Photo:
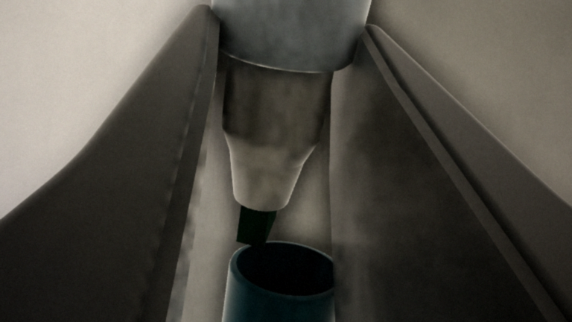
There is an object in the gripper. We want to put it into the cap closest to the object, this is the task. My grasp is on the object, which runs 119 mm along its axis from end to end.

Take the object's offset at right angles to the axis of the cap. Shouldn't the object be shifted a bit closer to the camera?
Yes
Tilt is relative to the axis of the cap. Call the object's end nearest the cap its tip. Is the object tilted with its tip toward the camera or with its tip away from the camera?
It's tilted 3° with its tip away from the camera.
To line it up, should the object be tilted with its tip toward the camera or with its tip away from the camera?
Tilt it 3° with its tip toward the camera.
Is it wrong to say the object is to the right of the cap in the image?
Yes
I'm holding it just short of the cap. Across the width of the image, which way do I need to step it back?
To the right.
